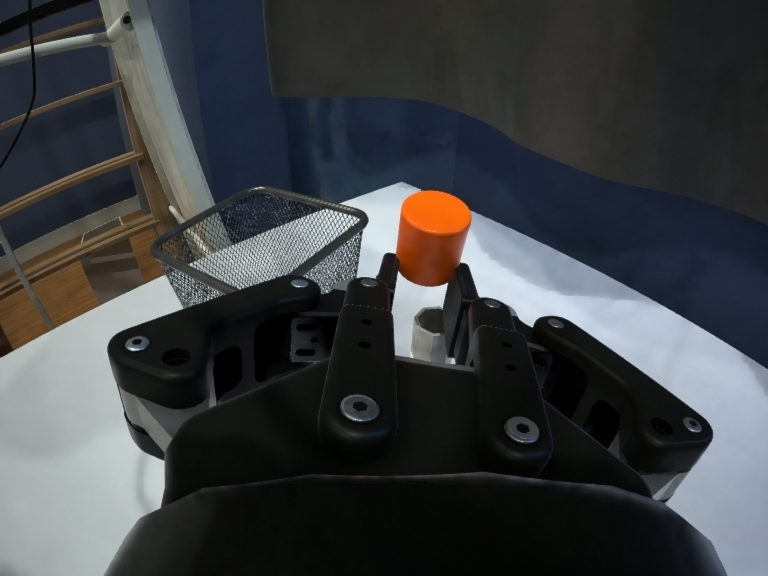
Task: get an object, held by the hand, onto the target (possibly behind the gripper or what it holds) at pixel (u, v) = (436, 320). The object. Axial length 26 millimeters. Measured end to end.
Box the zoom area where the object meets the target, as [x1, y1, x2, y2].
[340, 200, 530, 390]
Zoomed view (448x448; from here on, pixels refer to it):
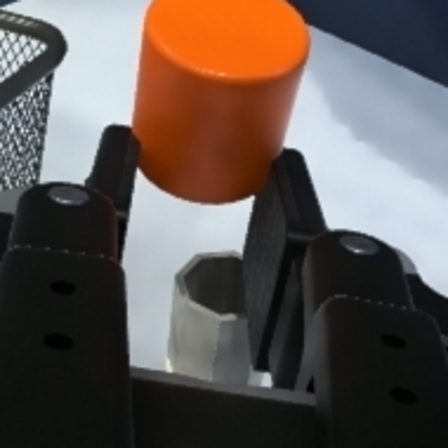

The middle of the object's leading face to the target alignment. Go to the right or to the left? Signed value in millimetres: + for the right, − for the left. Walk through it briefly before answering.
Leading end at [203, 151], target at [227, 284]
Gap along the axis ≈ 27.4 mm
Pushed straight on, it lands at [191, 277]
Its miss has a component of 37.0 px to the left
Scale that way ≈ 5.54 px/mm
Offset = 37.0 / 5.54 = 6.7 mm
So: 6.7

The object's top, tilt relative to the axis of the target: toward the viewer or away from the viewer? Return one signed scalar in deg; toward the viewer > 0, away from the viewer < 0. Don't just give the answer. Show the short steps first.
If it were straight, the object would be seen about 56° from end-on
It's seen about 46° from end-on
Its top leans 56 - 46 = 10° toward the viewer, so its leading end points away from the viewer
So: 10

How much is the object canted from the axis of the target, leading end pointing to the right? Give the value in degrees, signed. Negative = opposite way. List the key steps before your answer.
Leading end at [203, 151]
20 mm back along its center line: [222, 57]
If it were straight, that would be at [213, 42]
The difference has a component of 10.6 px to the right
At about 6.67 px/mm, that's 10.6 / 6.67 = 1.6 mm
Its top leans asin(1.6 / 20) = 5° that way, so its leading end points to the left
So: -5

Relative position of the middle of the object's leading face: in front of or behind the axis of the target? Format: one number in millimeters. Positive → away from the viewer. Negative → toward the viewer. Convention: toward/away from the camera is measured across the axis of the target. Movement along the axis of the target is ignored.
0.7

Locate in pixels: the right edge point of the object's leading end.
[277, 164]

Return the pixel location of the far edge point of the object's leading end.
[211, 102]

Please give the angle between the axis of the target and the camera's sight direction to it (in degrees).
48 degrees

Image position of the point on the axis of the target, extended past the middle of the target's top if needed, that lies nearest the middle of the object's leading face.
[244, 158]
